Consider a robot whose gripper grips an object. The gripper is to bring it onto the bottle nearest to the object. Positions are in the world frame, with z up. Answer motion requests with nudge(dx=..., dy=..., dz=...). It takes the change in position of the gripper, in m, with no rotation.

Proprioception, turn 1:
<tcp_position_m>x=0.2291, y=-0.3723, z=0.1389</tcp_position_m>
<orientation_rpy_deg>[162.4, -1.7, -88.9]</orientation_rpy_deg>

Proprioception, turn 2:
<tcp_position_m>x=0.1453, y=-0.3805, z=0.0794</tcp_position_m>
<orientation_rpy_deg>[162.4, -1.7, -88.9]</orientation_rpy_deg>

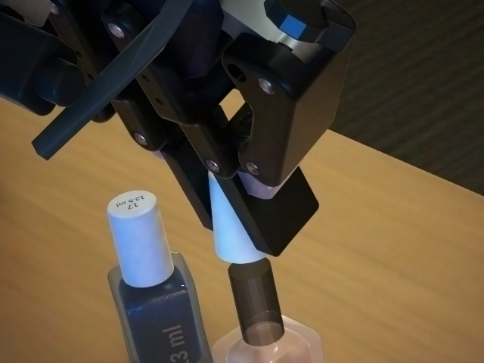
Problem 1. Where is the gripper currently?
x=0.1453, y=-0.3805, z=0.0794
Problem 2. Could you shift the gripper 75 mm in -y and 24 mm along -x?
nudge(dx=-0.0240, dy=-0.0750, dz=0.0000)
